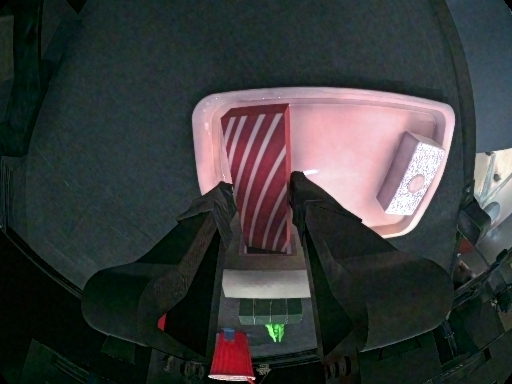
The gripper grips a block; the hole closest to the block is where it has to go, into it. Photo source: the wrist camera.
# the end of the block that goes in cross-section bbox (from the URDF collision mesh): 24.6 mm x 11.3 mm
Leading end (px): (267, 242)
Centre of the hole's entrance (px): (267, 244)
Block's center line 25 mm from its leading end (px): (264, 211)
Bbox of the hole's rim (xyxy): [244, 235, 291, 253]
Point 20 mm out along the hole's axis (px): (269, 220)
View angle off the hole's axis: 40°
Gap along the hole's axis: 1.9 mm
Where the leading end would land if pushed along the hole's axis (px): (267, 244)
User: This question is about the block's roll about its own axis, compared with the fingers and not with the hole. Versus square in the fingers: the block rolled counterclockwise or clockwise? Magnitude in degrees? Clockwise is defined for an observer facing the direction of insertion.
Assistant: 15° clockwise
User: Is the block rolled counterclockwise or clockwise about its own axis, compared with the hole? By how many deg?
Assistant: 15° clockwise
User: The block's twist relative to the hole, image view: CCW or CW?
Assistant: CW
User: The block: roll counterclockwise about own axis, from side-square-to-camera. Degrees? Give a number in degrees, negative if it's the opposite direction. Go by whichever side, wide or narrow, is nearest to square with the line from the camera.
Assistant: -19
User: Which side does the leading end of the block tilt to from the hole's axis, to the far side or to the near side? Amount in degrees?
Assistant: 3° to the far side
